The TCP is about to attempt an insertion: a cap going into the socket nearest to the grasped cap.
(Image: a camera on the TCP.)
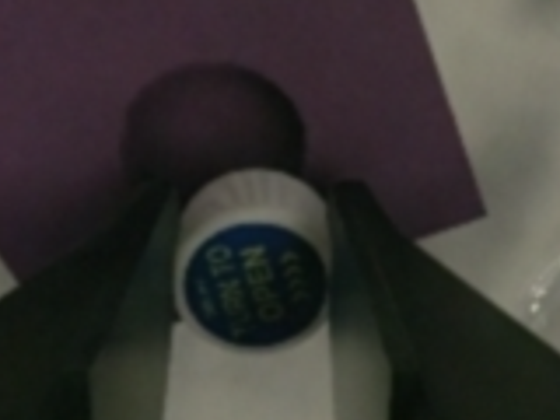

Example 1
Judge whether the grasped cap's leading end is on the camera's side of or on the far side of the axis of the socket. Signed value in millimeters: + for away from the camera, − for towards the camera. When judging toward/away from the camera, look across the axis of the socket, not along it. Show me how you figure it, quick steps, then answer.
Leading end at (256, 241), socket at (213, 148)
Gap along the axis ≈ 4.1 mm
Pushed straight in, it lands at (257, 229)
Its miss has a component of 78.1 px away from the camera
Scale that way ≈ 4.52 px/mm
Offset = 78.1 / 4.52 = 17.3 mm
Answer: 17.3
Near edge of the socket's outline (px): (217, 62)
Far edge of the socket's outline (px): (209, 226)
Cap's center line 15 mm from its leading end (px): (256, 283)
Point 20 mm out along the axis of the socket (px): (206, 207)
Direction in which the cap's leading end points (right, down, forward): [-0.05, -0.35, 0.93]
